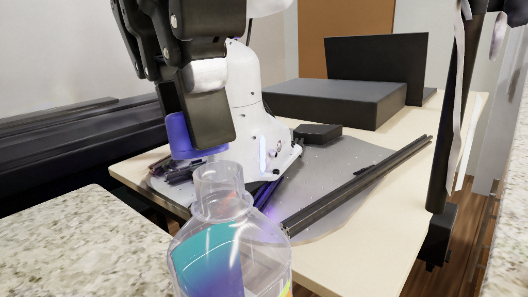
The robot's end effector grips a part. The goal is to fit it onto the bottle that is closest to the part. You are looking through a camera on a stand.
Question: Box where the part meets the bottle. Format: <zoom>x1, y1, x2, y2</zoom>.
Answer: <zoom>150, 90, 280, 220</zoom>
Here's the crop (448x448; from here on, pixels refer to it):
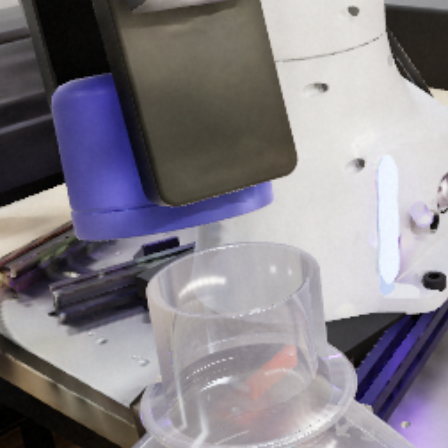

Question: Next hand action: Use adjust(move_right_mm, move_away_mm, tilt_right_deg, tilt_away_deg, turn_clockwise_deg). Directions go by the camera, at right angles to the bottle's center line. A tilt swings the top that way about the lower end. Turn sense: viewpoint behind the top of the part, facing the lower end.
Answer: adjust(7.0, -14.5, 2, -15, 0)

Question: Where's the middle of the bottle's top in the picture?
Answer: (233, 278)

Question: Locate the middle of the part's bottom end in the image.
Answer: (177, 218)

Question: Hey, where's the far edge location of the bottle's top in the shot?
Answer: (227, 243)

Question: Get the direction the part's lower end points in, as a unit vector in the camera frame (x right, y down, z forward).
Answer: [0.16, 0.98, 0.14]

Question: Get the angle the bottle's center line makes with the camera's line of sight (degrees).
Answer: 64.3°
